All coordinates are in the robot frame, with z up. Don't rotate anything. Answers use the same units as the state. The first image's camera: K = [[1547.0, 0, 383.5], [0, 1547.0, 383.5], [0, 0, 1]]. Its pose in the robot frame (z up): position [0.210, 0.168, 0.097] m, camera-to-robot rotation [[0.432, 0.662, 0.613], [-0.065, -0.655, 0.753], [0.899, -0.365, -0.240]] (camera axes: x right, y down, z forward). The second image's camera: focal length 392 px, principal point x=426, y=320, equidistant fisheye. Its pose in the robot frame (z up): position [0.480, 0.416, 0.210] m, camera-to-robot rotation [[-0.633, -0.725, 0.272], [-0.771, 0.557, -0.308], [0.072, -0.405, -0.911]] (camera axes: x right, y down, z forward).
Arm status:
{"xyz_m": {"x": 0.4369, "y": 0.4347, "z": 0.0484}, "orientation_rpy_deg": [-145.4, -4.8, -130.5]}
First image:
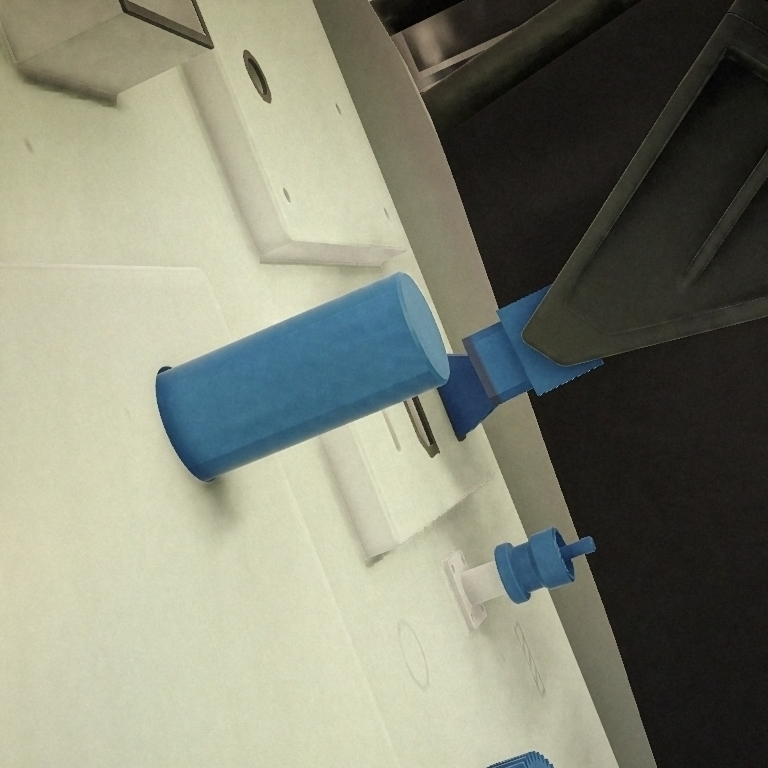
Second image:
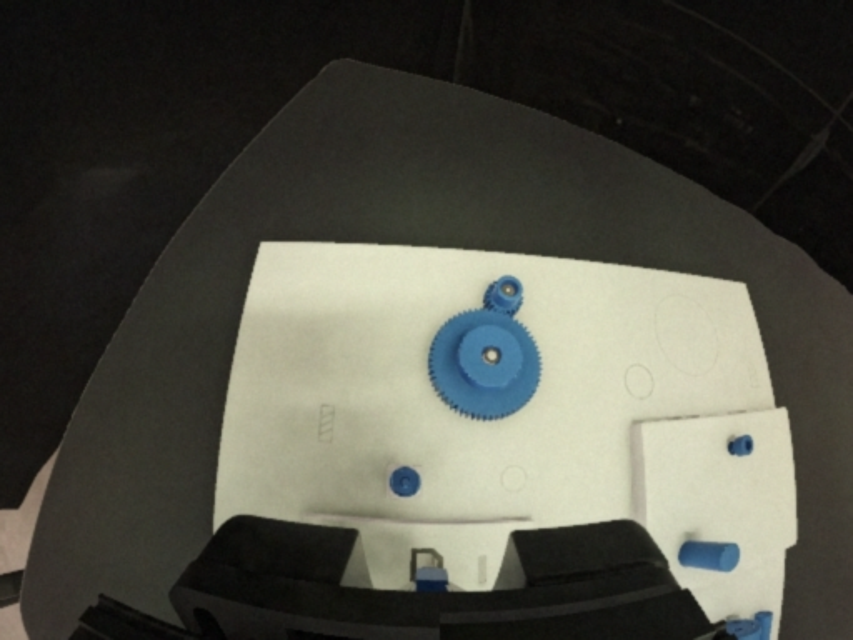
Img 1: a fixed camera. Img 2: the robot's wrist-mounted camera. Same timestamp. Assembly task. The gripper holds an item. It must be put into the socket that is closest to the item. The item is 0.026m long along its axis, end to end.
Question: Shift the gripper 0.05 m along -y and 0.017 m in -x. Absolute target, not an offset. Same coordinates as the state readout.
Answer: {"x": 0.4199, "y": 0.3847, "z": 0.0484}
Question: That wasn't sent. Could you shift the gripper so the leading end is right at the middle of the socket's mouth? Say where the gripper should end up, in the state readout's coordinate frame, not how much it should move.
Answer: {"x": 0.4389, "y": 0.4337, "z": 0.0313}
